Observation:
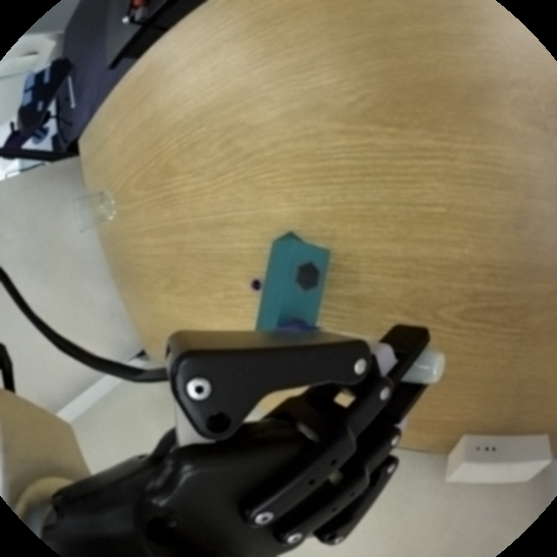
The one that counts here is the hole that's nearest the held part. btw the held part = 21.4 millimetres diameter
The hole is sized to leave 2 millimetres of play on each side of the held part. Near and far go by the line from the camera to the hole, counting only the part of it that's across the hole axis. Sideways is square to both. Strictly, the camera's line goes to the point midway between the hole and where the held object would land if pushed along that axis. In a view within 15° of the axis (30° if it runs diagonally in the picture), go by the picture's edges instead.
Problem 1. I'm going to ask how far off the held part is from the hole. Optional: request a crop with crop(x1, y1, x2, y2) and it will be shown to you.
crop(230, 290, 330, 390)
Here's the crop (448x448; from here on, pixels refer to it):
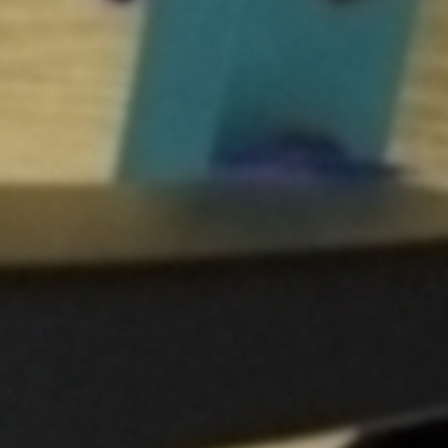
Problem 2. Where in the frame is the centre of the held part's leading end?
(236,193)
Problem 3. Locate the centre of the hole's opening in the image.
(299,193)
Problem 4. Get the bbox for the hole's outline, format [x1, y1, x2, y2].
[240, 130, 354, 255]
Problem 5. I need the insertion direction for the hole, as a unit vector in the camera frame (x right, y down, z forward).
[-0.43, -0.08, 0.90]
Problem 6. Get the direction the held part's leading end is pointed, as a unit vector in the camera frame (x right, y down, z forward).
[-0.54, 0.04, 0.84]
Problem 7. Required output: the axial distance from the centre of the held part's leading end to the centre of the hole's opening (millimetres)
1.7 mm
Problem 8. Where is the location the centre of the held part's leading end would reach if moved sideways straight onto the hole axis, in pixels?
(303,196)
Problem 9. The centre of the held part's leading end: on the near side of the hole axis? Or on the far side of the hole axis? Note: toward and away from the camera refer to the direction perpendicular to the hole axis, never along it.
Near side
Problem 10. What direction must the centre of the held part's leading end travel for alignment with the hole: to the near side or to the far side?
Far side
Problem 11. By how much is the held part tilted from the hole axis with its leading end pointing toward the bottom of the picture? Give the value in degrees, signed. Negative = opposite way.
9
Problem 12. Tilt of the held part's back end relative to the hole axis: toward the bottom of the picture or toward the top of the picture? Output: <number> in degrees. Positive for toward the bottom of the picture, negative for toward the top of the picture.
-9
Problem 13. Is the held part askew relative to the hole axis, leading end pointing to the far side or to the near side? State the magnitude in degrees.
Near side, 2 deg
